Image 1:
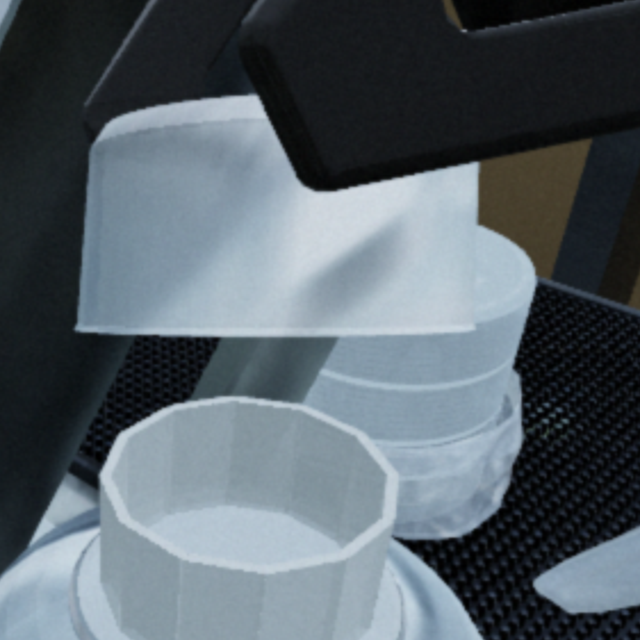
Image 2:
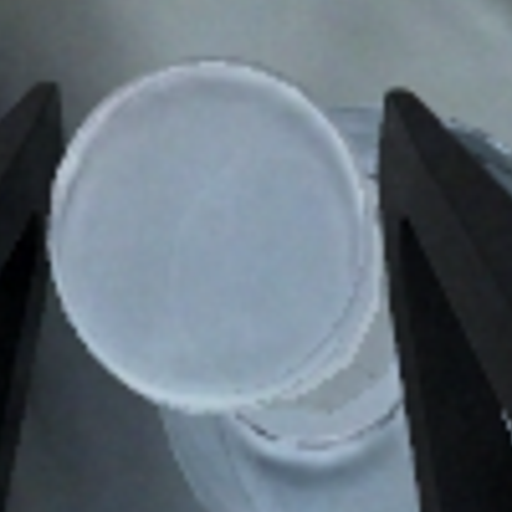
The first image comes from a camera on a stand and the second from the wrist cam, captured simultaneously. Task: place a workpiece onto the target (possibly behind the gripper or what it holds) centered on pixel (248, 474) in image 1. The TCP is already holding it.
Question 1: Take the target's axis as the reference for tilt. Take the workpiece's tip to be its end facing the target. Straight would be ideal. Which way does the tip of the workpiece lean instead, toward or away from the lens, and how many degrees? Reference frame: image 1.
Toward the lens, 26°

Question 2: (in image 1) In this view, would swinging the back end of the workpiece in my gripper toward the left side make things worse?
Yes

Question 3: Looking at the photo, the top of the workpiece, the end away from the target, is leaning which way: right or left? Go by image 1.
left

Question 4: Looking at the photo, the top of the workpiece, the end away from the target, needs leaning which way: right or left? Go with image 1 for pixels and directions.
right
